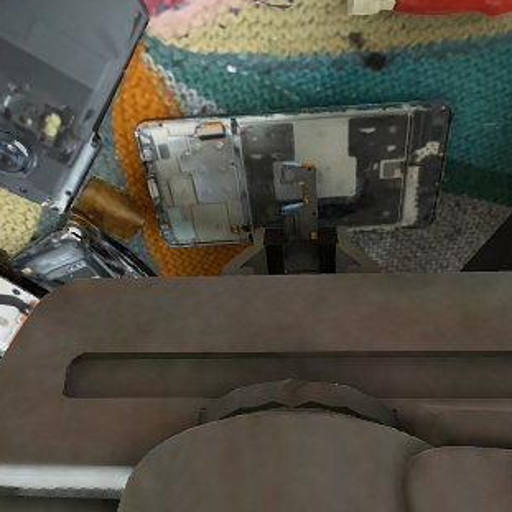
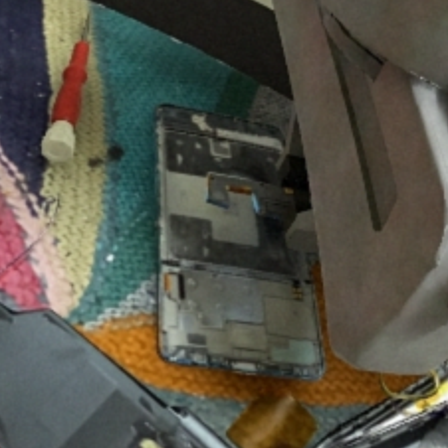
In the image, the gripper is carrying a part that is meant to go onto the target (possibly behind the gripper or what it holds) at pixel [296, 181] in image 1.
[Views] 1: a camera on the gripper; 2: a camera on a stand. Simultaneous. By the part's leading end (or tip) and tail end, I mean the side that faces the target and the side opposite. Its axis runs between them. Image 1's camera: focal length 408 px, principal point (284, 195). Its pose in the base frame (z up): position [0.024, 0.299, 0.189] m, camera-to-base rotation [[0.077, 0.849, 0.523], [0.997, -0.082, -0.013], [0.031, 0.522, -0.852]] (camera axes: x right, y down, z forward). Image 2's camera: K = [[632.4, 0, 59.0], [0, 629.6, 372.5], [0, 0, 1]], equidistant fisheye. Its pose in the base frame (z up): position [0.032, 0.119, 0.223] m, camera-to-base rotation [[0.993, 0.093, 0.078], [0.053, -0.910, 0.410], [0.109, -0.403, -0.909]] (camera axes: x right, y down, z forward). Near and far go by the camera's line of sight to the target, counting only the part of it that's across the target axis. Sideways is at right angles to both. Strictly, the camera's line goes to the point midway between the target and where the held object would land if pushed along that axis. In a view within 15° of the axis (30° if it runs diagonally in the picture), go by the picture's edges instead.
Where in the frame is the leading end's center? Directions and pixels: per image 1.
(300, 221)
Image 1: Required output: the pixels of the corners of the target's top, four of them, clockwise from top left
(130, 121), (457, 100), (434, 231), (164, 248)
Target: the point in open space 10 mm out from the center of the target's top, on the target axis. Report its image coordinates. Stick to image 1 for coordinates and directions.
(297, 191)
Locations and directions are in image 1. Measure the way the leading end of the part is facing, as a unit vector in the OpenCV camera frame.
[0.03, -0.52, 0.86]
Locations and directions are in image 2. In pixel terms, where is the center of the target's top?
(235, 222)
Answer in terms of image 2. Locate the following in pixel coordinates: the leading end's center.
(274, 202)
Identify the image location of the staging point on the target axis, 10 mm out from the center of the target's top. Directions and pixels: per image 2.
(242, 209)
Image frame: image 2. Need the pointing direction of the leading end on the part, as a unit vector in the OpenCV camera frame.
[-0.09, 0.35, 0.93]
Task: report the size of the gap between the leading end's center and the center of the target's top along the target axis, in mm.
18 mm
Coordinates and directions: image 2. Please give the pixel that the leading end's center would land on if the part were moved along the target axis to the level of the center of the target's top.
(260, 225)
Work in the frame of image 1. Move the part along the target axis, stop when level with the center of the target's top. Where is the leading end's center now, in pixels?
(298, 202)
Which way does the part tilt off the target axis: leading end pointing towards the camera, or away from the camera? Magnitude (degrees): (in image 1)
Away, 1 degree
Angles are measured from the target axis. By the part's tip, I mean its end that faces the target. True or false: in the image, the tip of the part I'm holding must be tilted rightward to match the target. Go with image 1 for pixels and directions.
False
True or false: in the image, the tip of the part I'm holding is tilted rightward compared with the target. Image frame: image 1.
True
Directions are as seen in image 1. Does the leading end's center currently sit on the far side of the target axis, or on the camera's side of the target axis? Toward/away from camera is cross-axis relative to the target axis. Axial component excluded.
Far side
